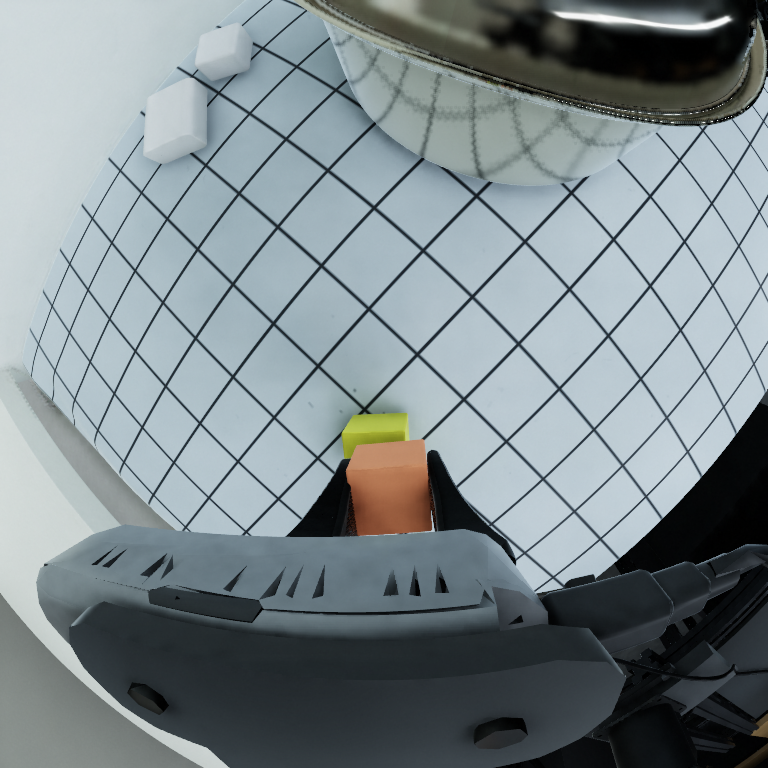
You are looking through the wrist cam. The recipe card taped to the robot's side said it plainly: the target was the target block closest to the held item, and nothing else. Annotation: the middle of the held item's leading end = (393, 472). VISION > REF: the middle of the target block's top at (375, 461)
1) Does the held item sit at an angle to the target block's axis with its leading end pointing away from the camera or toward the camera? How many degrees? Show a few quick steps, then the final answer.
If it were straight, the held item would be seen about 26° from end-on
It's seen about 24° from end-on
Its back end leans 26 - 24 = 2° toward the camera, so its leading end points away from the camera
So: 2 degrees away

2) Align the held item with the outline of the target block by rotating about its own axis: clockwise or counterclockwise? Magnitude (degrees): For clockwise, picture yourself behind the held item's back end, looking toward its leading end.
3 degrees clockwise

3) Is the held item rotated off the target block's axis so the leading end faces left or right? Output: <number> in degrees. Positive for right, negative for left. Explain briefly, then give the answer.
Leading end at (393, 472)
30 mm back along its center line: (390, 499)
If it were straight, that would be at (387, 501)
The difference has a component of 2.0 px right
At about 2.28 px/mm, that's 2.0 / 2.28 = 0.9 mm
Its back end leans asin(0.9 / 30) = 2° that way, so its leading end points left
So: -2

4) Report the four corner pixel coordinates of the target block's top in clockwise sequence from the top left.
(340, 432), (405, 430), (408, 489), (347, 490)

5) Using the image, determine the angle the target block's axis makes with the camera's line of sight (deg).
25

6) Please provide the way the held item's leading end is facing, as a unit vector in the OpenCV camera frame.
[0.07, -0.17, 0.98]

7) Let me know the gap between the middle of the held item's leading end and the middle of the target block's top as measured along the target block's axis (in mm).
8.7

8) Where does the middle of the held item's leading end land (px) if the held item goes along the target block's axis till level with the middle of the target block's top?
(394, 465)
